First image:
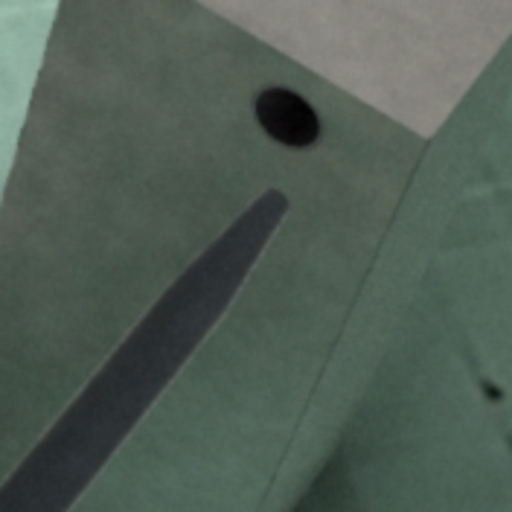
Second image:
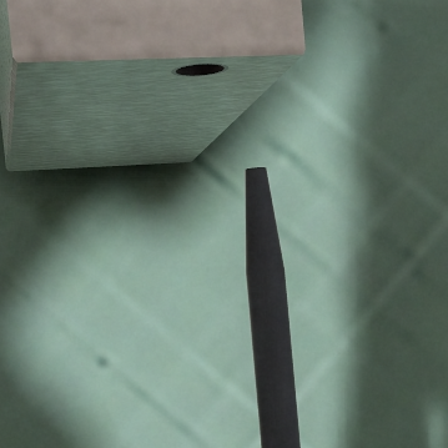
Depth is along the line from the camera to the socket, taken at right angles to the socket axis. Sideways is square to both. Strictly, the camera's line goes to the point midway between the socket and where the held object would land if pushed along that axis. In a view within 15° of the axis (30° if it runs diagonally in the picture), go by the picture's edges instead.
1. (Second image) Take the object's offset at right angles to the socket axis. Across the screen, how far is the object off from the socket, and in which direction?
5.5 mm to the right
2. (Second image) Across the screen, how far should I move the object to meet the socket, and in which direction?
5.5 mm to the left
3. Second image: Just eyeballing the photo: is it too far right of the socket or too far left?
It's too far right.
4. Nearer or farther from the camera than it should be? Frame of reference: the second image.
nearer
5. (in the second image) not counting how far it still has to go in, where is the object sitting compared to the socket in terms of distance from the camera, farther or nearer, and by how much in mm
nearer, 3.5 mm
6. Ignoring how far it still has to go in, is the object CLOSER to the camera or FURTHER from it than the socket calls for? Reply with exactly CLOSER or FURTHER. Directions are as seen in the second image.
CLOSER
